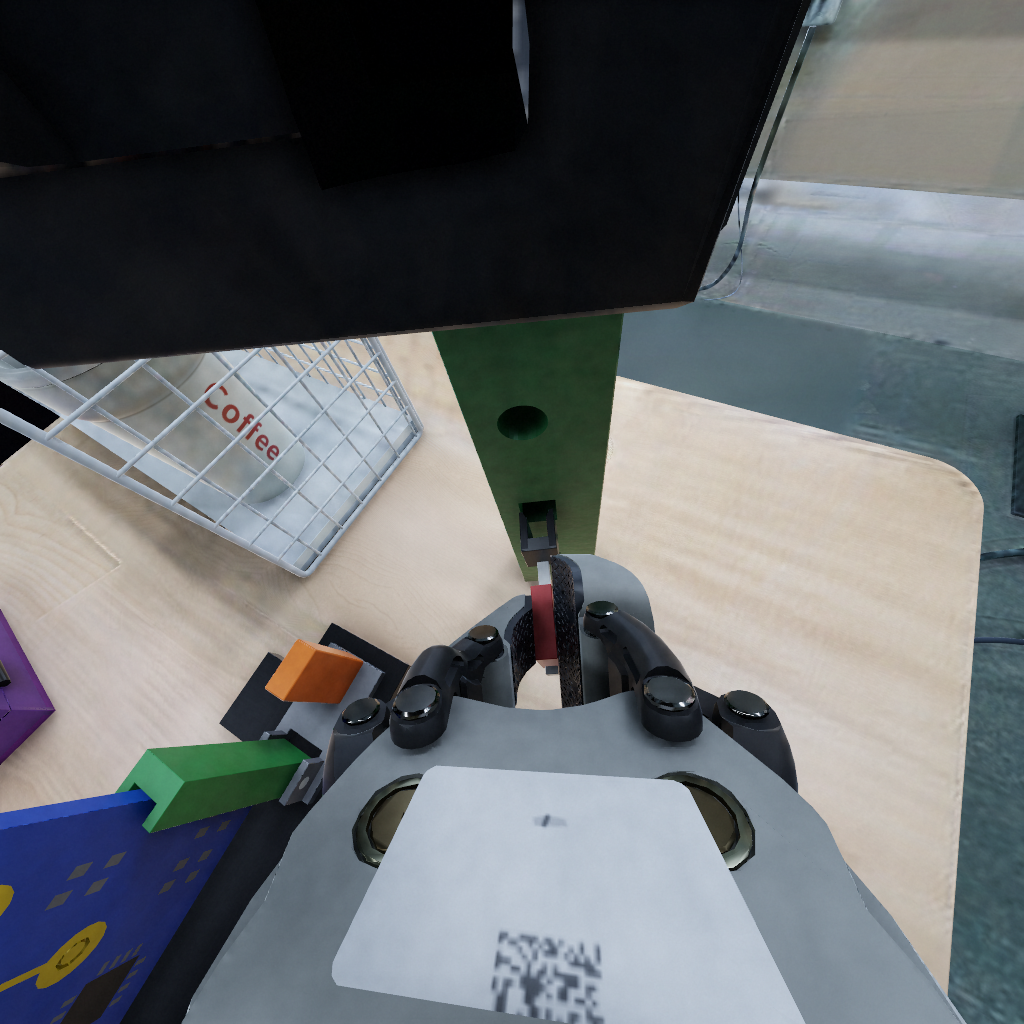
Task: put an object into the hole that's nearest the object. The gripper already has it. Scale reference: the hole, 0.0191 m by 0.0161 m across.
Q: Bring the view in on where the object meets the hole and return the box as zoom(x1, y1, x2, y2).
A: zoom(410, 460, 610, 660)
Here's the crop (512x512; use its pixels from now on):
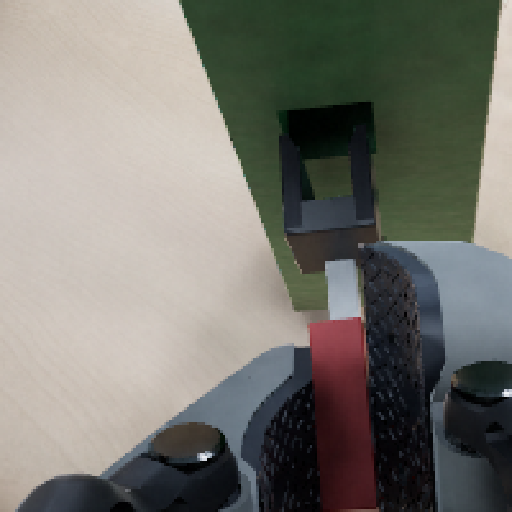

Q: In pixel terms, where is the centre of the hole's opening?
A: [328, 132]

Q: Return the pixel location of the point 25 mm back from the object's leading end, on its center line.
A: [339, 285]

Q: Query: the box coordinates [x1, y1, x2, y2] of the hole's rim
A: [276, 101, 377, 161]

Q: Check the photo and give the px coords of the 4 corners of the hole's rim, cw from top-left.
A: [276, 111], [372, 101], [377, 152], [290, 161]

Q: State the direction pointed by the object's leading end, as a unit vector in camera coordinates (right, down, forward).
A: [-0.04, -0.87, 0.49]

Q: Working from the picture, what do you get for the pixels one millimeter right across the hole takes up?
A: 5.7

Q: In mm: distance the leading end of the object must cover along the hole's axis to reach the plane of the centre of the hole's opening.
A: 2.0 mm

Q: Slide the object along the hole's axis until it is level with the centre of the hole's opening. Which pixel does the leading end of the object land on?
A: [327, 142]

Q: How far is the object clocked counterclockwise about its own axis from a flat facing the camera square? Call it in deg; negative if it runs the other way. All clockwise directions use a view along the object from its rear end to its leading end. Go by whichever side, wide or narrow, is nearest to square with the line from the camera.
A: 5

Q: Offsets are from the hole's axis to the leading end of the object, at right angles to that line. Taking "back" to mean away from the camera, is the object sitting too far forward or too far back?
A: too far back

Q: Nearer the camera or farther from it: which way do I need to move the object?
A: Nearer the camera.

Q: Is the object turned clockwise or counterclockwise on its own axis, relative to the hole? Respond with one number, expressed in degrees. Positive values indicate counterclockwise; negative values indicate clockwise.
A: 3
